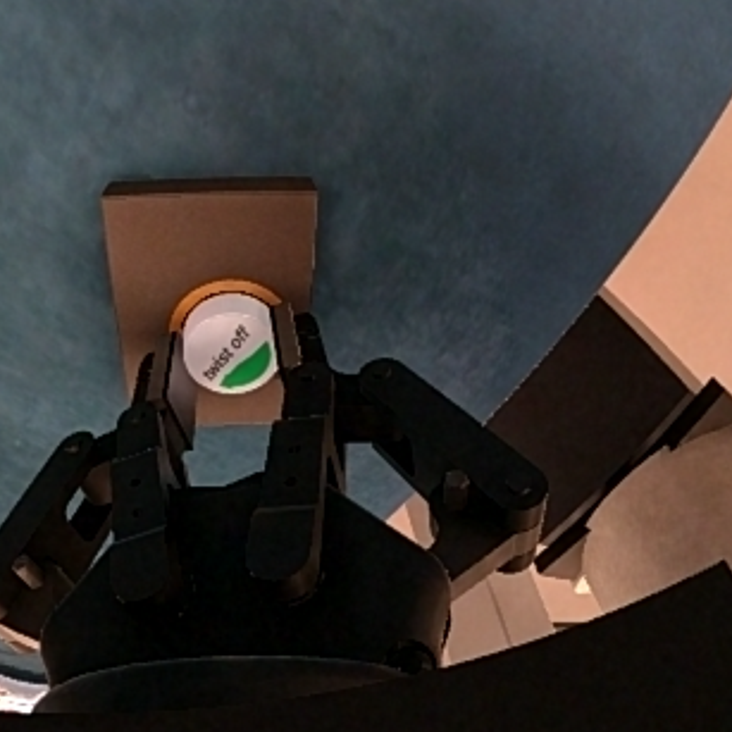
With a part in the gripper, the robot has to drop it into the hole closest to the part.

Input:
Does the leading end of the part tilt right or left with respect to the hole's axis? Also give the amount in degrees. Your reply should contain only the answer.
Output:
right, 1 degree

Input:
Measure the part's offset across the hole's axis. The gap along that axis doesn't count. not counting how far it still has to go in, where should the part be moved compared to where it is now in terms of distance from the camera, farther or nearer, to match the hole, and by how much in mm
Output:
farther, 2.0 mm
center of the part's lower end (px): (231, 335)
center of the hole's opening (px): (231, 335)
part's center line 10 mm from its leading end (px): (232, 352)
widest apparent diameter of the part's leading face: 96 px
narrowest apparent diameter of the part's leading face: 80 px
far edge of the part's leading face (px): (233, 373)
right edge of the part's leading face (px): (279, 333)
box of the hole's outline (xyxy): [180, 290, 281, 376]
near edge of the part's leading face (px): (230, 293)
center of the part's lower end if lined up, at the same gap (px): (231, 340)
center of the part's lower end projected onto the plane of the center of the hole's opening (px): (231, 330)
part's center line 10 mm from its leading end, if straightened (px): (232, 352)
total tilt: 1 degree
